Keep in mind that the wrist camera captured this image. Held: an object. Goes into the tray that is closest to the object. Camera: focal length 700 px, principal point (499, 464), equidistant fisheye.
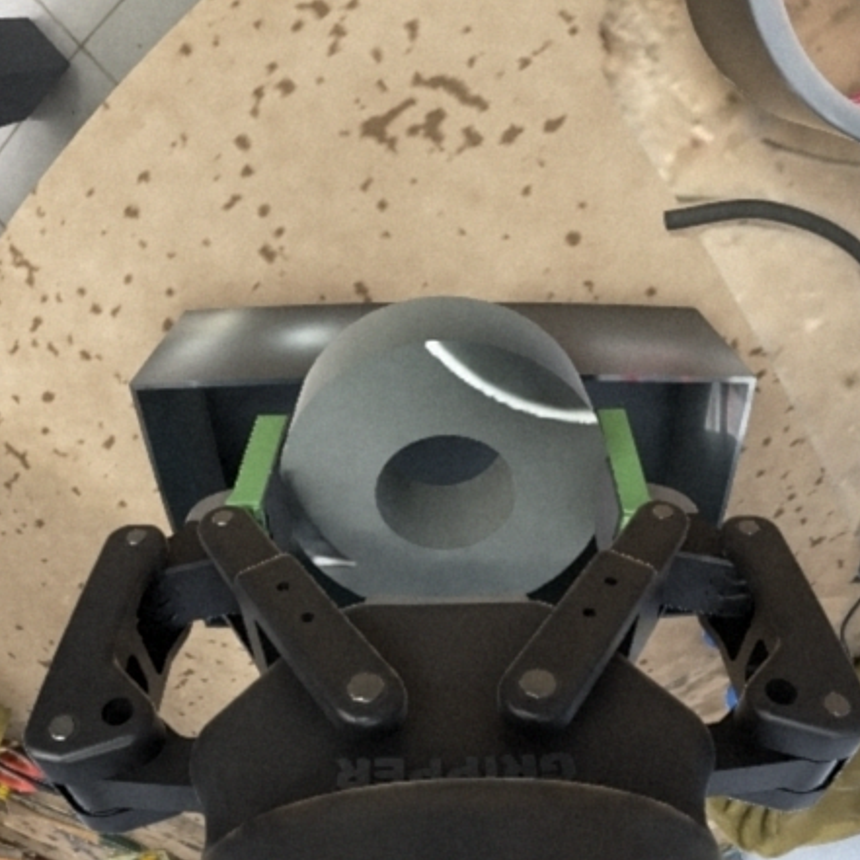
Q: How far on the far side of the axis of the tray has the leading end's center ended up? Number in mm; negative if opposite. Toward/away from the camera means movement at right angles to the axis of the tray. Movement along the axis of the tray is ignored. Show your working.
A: Leading end at (442, 434), tray at (449, 518)
Gap along the axis ≈ 5.2 mm
Pushed straight in, it lands at (442, 424)
Its miss has a component of 93.8 px toward the camera
Scale that way ≈ 2.83 px/mm
Offset = 93.8 / 2.83 = 33.1 mm
=> -33.1
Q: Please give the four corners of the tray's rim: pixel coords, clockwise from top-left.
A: (136, 387), (755, 380), (693, 612), (204, 625)
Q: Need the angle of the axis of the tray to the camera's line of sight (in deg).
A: 38°
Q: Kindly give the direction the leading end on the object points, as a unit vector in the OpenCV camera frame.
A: [-0.09, -0.55, 0.83]
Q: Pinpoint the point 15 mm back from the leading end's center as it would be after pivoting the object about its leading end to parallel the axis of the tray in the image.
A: (444, 465)
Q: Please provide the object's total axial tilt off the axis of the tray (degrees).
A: 0°
